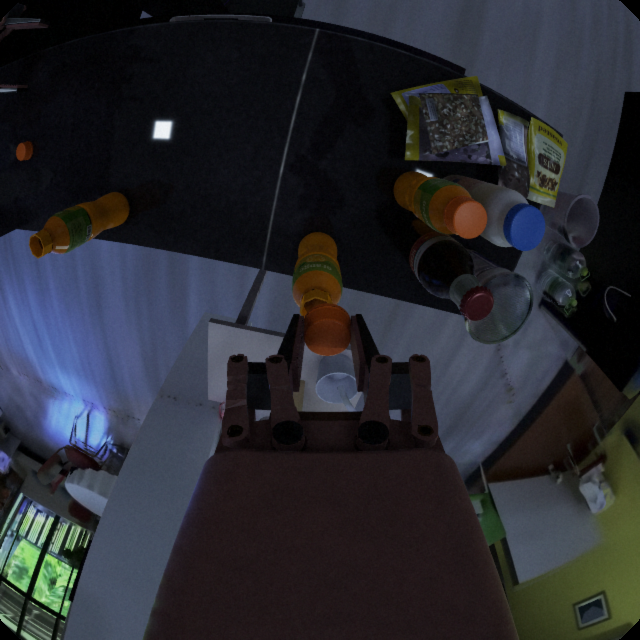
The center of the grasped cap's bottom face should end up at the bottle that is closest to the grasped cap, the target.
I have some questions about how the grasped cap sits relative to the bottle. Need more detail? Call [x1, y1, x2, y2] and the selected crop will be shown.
[270, 260, 390, 380]
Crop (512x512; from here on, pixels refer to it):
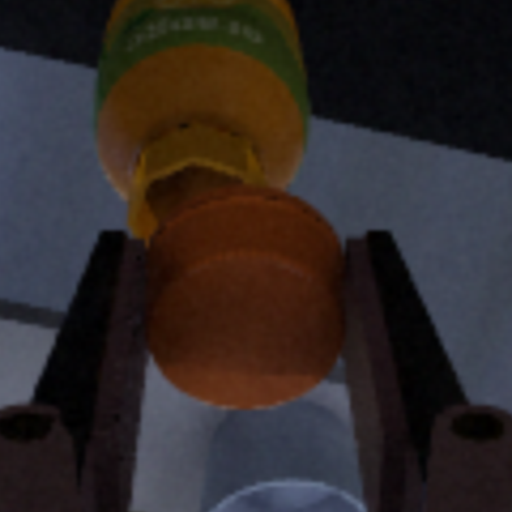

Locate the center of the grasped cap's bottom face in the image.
(244, 270)

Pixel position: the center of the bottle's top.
(198, 220)

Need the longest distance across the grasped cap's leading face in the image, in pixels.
201 px

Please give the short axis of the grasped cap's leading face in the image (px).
163 px

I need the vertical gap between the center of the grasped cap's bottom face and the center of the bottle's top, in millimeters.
34.7 mm

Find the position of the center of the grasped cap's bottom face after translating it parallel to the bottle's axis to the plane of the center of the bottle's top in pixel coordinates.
(240, 169)

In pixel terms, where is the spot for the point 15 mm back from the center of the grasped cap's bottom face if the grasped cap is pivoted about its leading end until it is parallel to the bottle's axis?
(246, 324)

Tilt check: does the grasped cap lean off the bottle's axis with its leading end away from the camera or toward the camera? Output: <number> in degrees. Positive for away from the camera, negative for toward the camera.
-3

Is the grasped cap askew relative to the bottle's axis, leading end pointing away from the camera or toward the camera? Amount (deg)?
Toward, 3 degrees

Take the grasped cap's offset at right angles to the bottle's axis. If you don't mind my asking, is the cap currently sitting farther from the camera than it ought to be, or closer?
closer

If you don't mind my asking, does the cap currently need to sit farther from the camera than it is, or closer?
farther

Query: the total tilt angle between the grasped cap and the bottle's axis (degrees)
3 degrees

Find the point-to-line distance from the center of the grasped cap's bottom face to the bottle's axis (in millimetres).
13.2 mm
